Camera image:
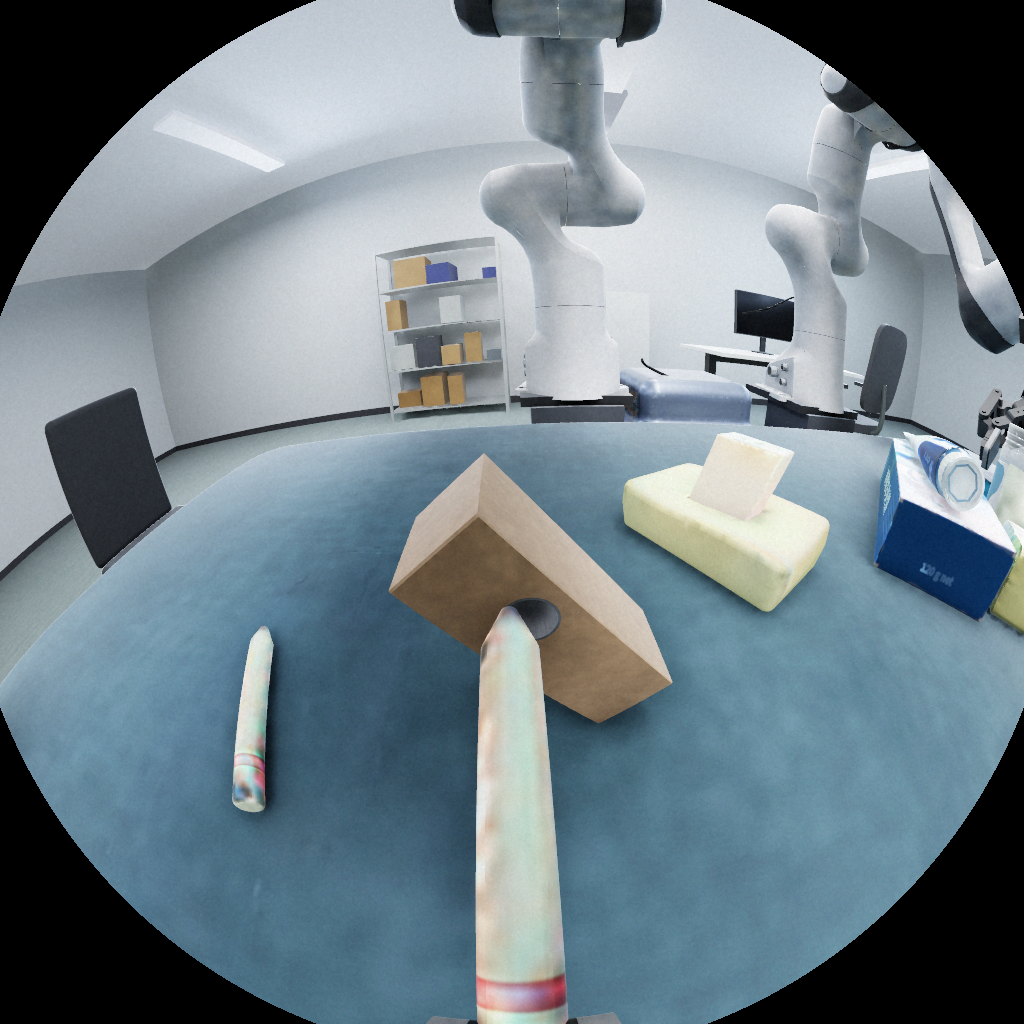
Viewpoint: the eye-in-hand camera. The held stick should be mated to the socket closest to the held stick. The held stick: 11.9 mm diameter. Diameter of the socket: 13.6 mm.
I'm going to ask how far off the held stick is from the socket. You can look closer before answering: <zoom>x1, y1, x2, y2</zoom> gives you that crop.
<zoom>350, 480, 670, 800</zoom>
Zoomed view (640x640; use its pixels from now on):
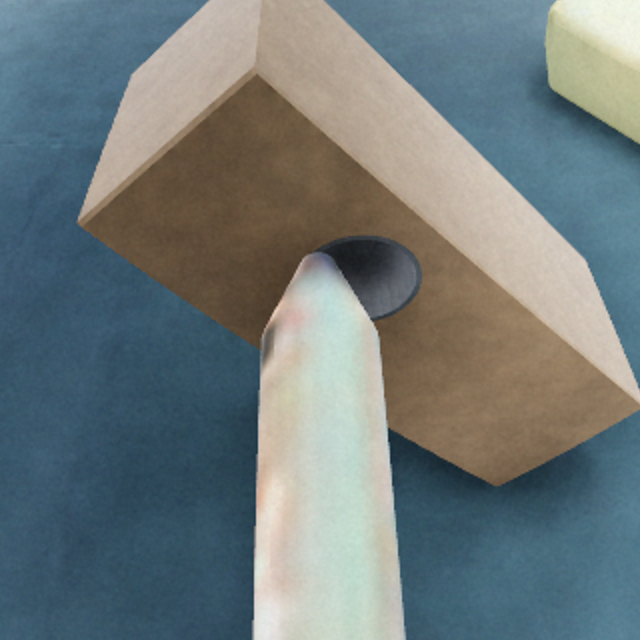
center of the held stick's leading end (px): x=317, y=261
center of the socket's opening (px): x=359, y=281
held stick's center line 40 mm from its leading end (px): x=328, y=613
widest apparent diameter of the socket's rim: 114 px
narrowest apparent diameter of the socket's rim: 79 px
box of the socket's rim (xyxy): [302, 239, 416, 319]
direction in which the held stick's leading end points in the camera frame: [-0.03, -0.55, 0.84]
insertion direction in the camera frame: [-0.03, -0.47, 0.88]
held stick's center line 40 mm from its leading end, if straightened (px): x=331, y=600
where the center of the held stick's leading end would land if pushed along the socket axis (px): x=317, y=248
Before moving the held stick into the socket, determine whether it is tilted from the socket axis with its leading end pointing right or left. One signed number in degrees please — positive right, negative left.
1
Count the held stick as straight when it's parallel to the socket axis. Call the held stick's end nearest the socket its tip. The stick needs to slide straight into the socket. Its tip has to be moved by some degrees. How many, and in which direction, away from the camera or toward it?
5 degrees, away from the camera.
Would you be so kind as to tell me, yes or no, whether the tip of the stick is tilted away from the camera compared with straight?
No
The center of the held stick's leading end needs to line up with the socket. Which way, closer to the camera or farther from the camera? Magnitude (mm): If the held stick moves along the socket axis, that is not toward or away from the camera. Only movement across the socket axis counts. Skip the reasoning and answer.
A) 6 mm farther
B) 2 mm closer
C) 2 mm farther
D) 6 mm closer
A
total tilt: 5°
